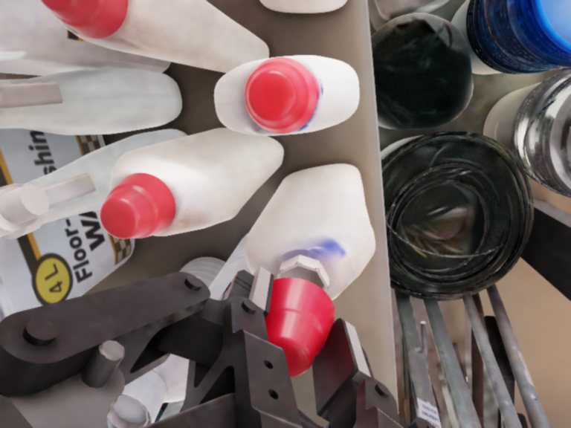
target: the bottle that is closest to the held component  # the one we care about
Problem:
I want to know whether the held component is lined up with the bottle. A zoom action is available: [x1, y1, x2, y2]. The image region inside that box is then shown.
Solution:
[200, 200, 410, 410]
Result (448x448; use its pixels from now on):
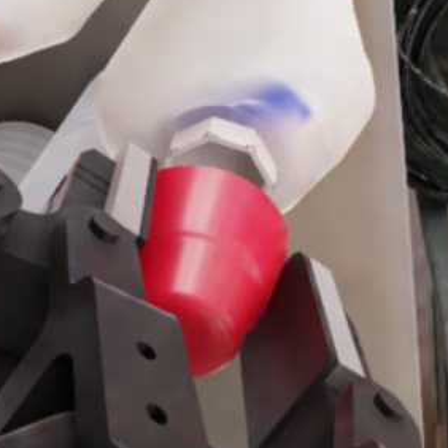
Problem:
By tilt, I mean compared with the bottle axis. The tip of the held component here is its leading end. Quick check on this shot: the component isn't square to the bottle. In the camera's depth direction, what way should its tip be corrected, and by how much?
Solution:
Away from the camera, 11°
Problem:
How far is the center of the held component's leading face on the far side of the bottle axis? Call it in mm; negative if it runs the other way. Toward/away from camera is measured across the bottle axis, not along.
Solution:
-8
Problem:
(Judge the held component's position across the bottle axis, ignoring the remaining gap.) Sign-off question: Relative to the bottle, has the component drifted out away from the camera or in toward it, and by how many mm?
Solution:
In toward the camera, 8 mm
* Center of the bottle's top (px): [215, 190]
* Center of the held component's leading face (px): [201, 233]
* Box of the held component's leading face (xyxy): [116, 162, 288, 298]
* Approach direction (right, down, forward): [0.13, -0.28, 0.95]
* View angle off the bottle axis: 28°
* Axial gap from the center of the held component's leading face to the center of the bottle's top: 33 mm
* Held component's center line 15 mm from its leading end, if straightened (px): [192, 274]
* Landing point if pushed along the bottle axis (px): [216, 162]
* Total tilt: 11°
